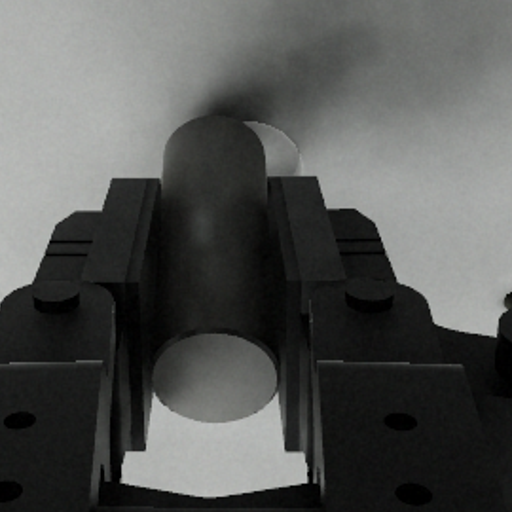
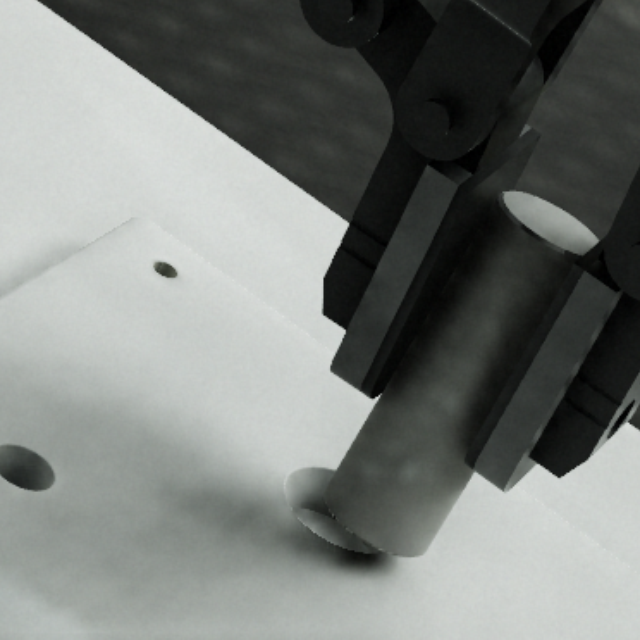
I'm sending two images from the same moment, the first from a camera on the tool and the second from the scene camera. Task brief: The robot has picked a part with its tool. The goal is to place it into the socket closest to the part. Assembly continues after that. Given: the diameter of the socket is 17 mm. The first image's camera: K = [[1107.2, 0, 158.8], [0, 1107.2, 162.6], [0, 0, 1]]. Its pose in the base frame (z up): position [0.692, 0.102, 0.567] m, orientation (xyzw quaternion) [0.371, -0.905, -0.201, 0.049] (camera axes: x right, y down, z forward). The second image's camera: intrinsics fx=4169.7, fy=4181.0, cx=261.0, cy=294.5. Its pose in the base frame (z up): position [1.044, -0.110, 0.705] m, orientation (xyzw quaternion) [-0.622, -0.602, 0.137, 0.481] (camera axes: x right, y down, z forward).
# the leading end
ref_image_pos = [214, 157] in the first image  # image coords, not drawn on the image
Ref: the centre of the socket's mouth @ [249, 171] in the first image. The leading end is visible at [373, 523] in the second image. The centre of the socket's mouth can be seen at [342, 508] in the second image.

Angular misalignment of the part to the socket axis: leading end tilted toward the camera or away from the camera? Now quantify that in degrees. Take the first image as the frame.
10° toward
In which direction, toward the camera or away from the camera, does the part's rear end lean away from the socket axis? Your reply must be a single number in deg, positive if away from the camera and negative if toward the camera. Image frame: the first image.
10
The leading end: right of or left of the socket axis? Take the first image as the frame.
left
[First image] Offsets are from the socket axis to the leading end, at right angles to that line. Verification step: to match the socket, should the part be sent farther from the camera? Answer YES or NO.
YES
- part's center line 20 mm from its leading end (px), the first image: [214, 233]
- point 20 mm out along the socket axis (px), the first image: [251, 227]
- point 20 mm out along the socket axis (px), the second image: [404, 398]
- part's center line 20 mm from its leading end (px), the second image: [445, 403]
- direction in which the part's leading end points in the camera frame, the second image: [-0.47, 0.81, 0.34]
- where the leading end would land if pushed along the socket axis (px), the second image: [362, 543]
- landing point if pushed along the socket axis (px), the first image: [214, 147]
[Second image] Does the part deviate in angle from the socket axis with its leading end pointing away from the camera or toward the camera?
toward
